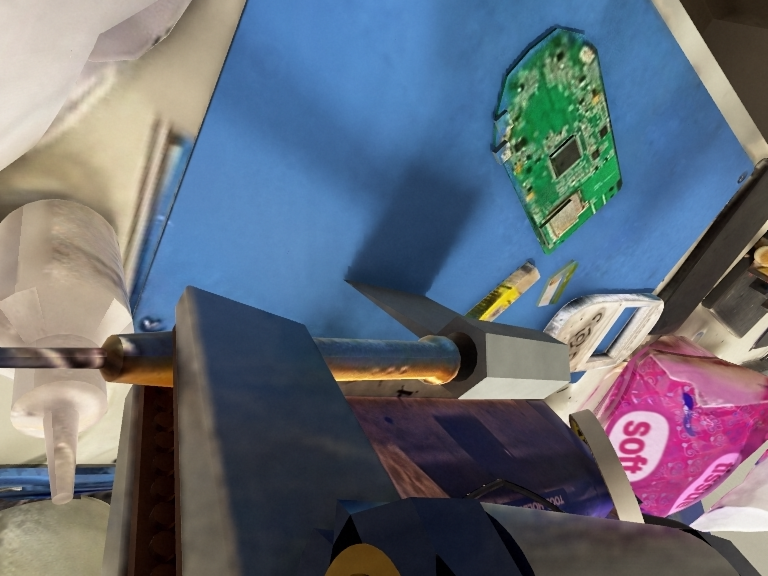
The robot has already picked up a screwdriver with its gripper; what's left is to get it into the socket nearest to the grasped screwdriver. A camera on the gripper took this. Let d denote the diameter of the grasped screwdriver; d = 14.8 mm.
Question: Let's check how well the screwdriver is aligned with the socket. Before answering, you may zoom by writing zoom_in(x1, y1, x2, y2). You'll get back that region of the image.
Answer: zoom_in(280, 220, 540, 480)
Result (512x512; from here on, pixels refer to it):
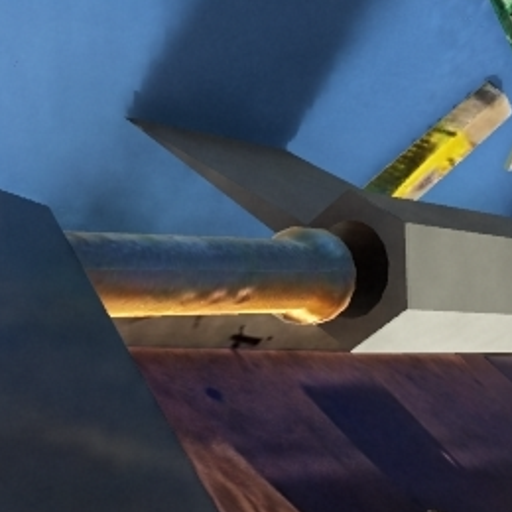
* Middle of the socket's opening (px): (348, 269)
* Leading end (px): (316, 275)
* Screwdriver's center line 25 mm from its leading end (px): (232, 274)
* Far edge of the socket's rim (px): (311, 266)
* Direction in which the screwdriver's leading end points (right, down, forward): [0.57, 0.13, 0.81]
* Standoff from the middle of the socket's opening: 2.3 mm
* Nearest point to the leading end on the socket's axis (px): (339, 268)
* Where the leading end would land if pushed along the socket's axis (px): (326, 276)
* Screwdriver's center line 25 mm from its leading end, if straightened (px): (200, 266)
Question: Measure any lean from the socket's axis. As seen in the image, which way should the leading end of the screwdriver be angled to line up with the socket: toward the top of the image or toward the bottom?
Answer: bottom
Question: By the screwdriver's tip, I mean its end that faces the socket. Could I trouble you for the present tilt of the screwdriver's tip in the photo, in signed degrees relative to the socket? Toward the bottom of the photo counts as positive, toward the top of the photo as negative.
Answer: -2°
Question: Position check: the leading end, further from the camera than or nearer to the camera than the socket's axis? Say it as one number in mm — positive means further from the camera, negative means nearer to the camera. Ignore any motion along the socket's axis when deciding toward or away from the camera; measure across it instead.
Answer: 4.6
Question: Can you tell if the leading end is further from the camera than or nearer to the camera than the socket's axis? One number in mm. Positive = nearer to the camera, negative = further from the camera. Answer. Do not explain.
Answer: -4.6
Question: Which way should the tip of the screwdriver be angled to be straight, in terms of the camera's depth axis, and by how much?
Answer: Toward the camera, 14°
